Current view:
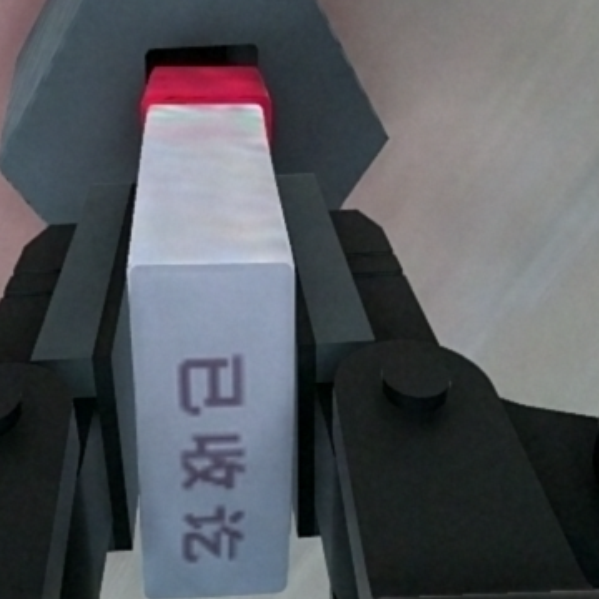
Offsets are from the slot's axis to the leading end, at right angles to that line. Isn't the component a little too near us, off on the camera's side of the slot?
No

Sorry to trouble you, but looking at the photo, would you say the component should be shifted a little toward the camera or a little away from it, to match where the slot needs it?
toward

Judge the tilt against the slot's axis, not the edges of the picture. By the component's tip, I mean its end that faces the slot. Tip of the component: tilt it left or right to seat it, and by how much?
Left by 5.1°

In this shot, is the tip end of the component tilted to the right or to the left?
It's tilted to the right.

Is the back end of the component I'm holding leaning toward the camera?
Yes.

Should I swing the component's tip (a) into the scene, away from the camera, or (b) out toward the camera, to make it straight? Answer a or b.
b

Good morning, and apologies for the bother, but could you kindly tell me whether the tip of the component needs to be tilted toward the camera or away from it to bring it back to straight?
Toward

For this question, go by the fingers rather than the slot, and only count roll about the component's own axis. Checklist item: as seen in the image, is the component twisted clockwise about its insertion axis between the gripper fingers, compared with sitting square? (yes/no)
Yes

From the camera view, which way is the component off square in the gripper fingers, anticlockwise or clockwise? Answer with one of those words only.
clockwise
